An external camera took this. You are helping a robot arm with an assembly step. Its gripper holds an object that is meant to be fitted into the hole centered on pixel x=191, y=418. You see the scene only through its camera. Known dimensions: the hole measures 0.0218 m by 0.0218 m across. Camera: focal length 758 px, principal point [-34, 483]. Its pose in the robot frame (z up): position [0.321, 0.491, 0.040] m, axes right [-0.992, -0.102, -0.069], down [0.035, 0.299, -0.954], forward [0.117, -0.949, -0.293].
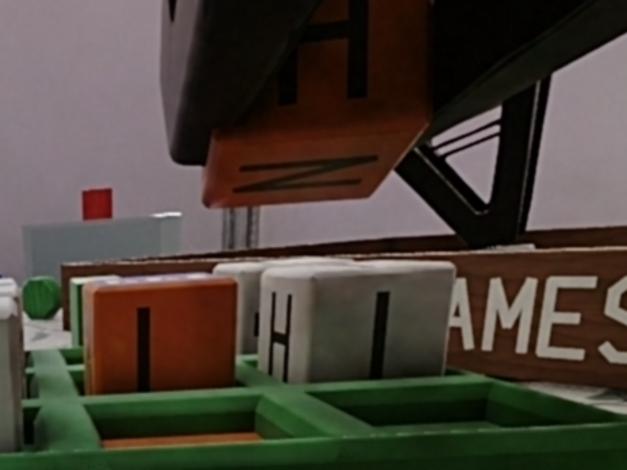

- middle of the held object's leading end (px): [301, 175]
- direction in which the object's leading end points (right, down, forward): [-0.01, 1.00, 0.01]
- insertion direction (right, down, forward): [0.07, 0.95, 0.29]
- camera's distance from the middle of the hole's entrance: 9.5 cm
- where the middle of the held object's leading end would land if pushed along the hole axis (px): [287, 410]
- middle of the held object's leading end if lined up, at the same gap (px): [195, 182]
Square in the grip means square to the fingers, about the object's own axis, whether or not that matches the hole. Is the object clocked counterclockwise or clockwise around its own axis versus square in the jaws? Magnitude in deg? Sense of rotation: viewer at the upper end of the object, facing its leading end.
11.9° clockwise
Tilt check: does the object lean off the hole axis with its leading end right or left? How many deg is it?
1.1° right
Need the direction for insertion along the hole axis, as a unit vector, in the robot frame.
[0.00, 0.00, -1.00]
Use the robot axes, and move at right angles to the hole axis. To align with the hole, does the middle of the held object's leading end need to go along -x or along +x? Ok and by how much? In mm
11.6 mm +x
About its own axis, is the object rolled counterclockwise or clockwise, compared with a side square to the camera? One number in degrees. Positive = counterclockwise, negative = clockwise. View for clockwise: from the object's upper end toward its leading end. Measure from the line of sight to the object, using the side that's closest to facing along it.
+9.9
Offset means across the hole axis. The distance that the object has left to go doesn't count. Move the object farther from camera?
No
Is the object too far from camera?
Yes
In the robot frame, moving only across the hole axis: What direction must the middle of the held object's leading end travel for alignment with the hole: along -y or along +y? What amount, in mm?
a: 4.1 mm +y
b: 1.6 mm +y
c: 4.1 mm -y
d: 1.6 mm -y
b
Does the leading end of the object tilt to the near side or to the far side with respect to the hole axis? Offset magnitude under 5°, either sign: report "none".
near side
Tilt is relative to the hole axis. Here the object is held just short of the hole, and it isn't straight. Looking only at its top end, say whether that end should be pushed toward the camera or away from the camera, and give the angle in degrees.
Toward the camera, 17.2°
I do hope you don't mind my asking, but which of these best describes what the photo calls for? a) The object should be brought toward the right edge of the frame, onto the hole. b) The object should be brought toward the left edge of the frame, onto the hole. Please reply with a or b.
b
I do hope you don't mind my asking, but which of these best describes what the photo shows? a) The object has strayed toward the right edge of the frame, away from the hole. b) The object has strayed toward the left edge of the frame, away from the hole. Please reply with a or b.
a
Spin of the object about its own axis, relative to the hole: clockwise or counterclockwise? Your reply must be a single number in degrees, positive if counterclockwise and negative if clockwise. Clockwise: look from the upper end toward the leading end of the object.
-9.7
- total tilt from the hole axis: 17.3°
